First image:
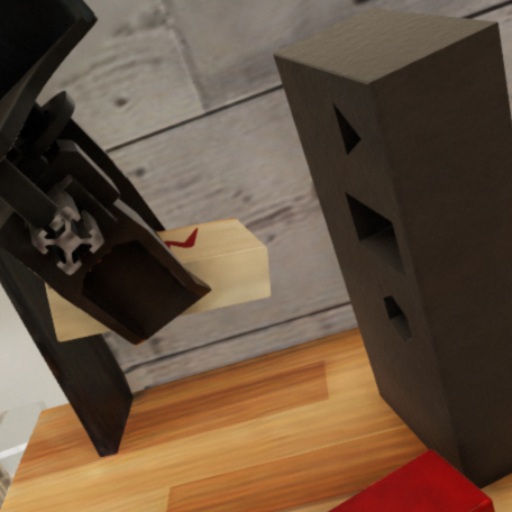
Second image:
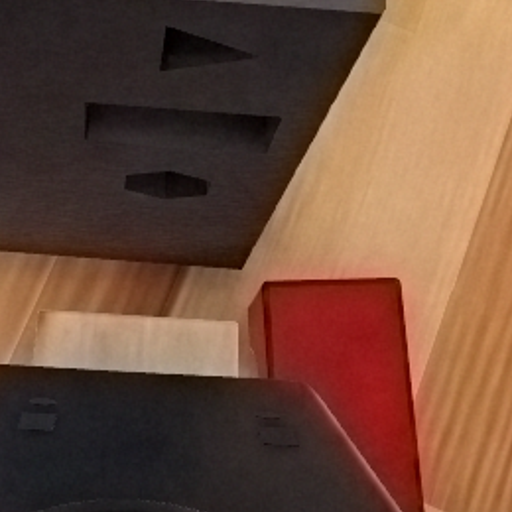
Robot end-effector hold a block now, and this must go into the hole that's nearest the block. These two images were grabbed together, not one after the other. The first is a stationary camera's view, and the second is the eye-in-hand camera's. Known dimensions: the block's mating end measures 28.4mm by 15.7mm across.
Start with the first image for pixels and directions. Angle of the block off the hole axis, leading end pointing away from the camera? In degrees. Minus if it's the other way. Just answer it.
8
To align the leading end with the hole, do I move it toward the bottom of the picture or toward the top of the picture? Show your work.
Leading end at x=254, y=255, hole at x=374, y=233
Gap along the axis ≈ 35.4 mm
Pushed straight in, it lands at x=360, y=203
Its miss has a component of 32.7 px toward the top of the picture
Scale that way ≈ 3.37 px/mm
Offset = 32.7 / 3.37 = 9.7 mm
Answer: down
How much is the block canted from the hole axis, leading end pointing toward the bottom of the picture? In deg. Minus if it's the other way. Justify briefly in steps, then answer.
Leading end at x=254, y=255
50 mm back along its center line: x=84, y=286
If it were straight, that would be at x=100, y=330
The difference has a component of 44.9 px toward the top of the picture
At about 3.55 px/mm, that's 44.9 / 3.55 = 12.6 mm
Its rear end leans asin(12.6 / 50) = 15° that way, so its leading end points toward the bottom of the picture
Answer: 15
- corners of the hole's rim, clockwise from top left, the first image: x=344, y=192, x=392, y=222, x=406, y=277, x=359, y=242
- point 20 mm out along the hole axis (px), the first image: x=315, y=262
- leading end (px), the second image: x=135, y=335
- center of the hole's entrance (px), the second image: x=179, y=129
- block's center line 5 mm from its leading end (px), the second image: x=134, y=366
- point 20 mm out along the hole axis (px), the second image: x=172, y=248
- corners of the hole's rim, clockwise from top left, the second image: x=84, y=102, x=282, y=117, x=266, y=153, x=84, y=140
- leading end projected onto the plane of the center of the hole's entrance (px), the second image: x=151, y=109
